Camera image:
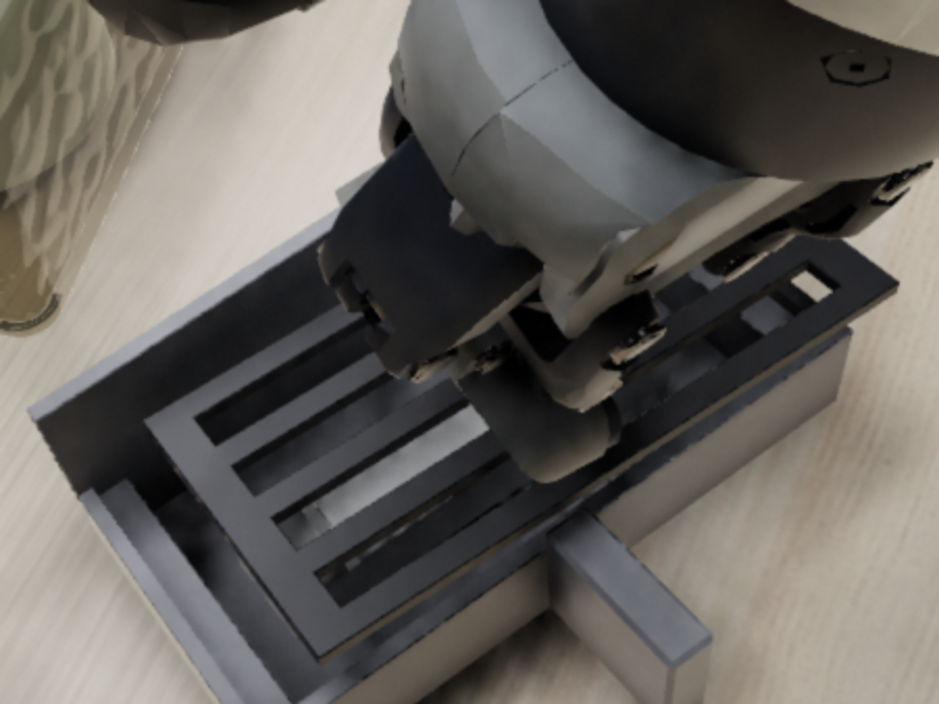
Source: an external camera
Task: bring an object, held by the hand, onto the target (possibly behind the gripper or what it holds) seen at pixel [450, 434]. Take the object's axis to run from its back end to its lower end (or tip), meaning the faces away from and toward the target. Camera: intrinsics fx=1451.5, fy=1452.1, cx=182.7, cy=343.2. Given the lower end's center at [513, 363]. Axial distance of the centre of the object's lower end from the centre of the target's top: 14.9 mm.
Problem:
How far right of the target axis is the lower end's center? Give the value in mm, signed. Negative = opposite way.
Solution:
13.5
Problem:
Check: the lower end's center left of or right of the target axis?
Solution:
right
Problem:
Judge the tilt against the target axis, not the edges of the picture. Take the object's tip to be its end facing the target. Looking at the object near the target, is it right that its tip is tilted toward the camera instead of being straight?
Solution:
Yes
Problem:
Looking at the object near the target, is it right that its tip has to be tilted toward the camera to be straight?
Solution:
No
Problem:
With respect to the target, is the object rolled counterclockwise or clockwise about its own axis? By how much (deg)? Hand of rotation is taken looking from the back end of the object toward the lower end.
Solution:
clockwise, 1°
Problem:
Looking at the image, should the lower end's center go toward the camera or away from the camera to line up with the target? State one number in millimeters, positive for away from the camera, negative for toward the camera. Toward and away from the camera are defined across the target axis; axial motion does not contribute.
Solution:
-5.4
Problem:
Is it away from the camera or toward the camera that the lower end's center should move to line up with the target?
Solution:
toward
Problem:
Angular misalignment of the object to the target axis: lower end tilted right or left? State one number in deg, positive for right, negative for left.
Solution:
-3
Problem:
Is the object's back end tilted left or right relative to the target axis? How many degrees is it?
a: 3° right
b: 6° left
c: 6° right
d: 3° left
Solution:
a
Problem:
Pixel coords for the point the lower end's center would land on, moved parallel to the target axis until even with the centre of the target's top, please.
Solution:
[516, 404]
